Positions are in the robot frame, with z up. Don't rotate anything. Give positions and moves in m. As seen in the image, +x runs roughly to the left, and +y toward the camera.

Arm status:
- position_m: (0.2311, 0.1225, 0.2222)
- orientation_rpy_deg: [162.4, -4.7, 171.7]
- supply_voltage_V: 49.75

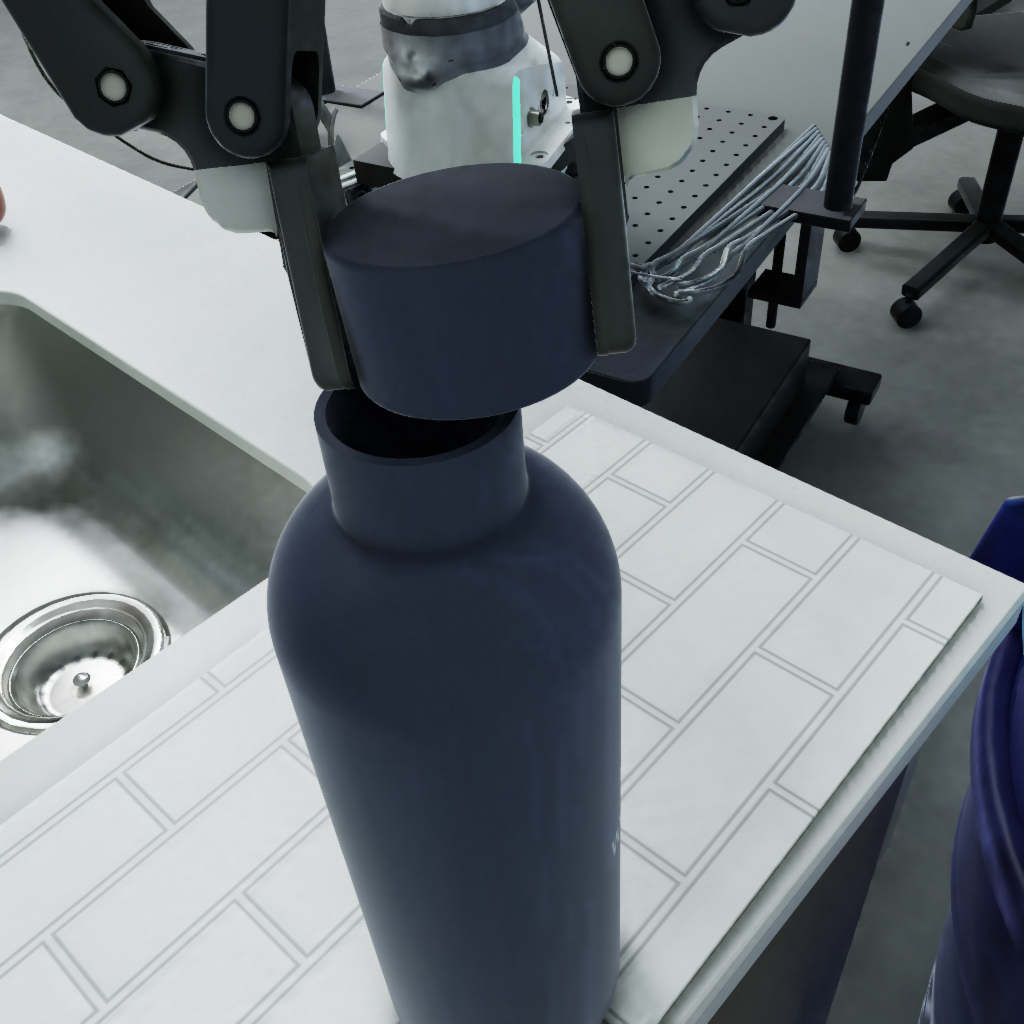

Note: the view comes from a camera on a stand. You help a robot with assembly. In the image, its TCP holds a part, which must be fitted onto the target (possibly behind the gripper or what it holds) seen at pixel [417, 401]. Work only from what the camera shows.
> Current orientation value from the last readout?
[162.4, -4.7, 171.7]
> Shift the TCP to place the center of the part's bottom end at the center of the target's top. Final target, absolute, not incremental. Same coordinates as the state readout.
(0.2430, 0.1238, 0.2152)
